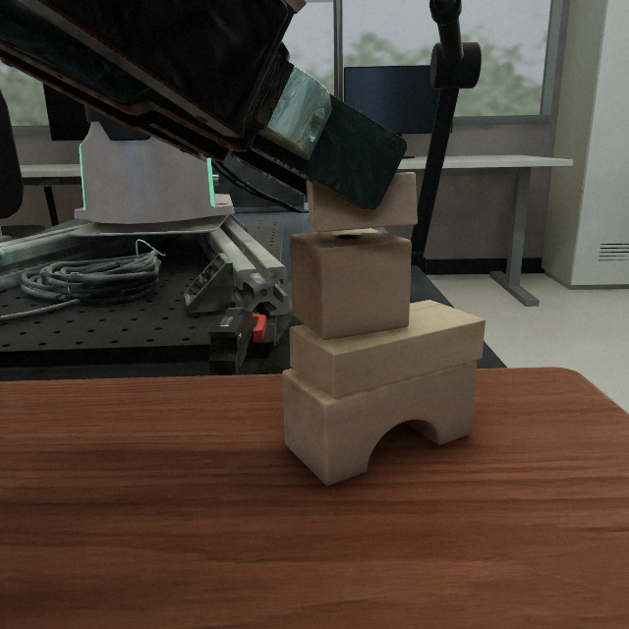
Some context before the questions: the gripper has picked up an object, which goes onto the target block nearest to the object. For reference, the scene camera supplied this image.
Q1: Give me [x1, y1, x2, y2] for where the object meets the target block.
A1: [240, 70, 520, 350]
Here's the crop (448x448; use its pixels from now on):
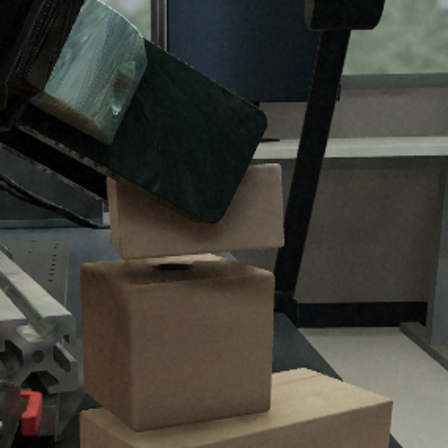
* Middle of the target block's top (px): [173, 266]
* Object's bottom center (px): [191, 248]
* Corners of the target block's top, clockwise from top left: [77, 261], [207, 250], [278, 271], [131, 285]
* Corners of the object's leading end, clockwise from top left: [110, 249], [249, 238], [286, 247], [121, 261]
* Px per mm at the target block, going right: 5.0
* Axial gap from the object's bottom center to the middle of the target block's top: 4.7 mm
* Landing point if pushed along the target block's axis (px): [191, 272]
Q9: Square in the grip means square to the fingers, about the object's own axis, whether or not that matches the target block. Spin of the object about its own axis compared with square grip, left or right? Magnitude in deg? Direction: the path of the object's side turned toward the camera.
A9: 12° left
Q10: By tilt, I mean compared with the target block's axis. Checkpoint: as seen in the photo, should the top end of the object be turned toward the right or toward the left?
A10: right
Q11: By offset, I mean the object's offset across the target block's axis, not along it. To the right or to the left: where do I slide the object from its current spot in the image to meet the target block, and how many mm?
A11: To the left, 3.6 mm
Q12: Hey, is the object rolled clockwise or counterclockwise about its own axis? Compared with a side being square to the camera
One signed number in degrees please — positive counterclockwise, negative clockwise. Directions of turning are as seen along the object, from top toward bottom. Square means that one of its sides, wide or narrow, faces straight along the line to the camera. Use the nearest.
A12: 9
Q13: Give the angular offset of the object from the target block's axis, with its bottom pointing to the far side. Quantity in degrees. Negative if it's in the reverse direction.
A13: -4
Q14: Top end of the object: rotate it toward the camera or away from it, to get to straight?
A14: Toward
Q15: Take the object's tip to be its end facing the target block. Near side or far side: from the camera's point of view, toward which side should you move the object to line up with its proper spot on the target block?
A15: Far side
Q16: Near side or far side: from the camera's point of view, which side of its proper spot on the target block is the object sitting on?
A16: Near side
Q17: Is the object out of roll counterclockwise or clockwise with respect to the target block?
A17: Clockwise
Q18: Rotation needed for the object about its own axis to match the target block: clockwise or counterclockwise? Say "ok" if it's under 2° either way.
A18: Counterclockwise
